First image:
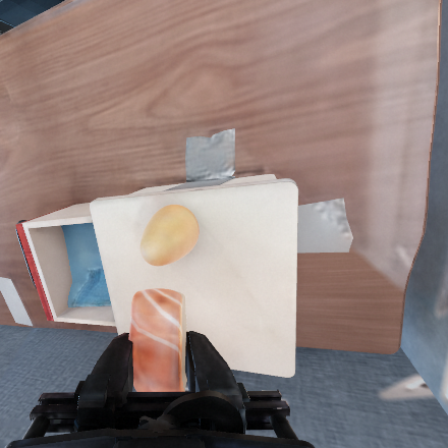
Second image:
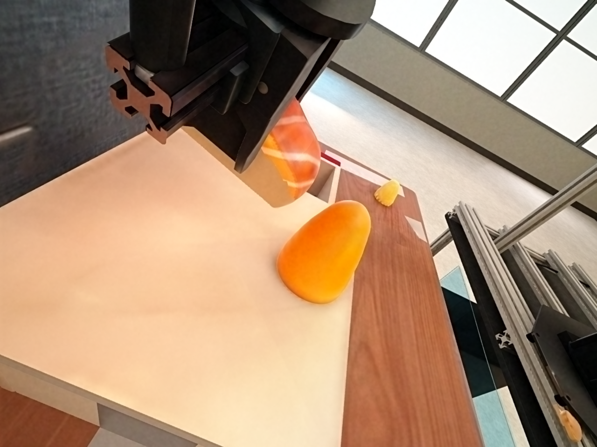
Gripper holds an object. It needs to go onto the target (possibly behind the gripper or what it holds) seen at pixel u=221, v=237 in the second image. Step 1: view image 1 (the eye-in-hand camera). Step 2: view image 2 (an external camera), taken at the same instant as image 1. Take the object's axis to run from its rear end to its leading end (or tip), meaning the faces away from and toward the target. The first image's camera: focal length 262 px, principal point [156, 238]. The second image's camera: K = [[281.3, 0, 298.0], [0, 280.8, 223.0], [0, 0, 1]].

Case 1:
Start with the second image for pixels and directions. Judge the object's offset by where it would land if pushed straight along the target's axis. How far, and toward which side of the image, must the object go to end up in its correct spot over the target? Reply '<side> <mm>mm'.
right 4.7mm

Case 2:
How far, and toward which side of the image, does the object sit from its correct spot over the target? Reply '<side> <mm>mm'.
left 4.7mm

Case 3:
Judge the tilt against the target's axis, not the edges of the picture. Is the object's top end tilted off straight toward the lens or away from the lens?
Toward the lens, 11 degrees.

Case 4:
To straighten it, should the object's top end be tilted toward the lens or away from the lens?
Away from the lens, 11 degrees.

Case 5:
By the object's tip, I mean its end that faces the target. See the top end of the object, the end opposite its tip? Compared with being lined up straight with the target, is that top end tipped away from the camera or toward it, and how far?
Toward the camera, 11 degrees.

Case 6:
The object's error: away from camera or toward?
Away from the camera.

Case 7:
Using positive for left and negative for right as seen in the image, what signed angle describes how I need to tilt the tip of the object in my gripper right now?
-16°

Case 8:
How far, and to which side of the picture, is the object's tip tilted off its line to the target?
16° to the left
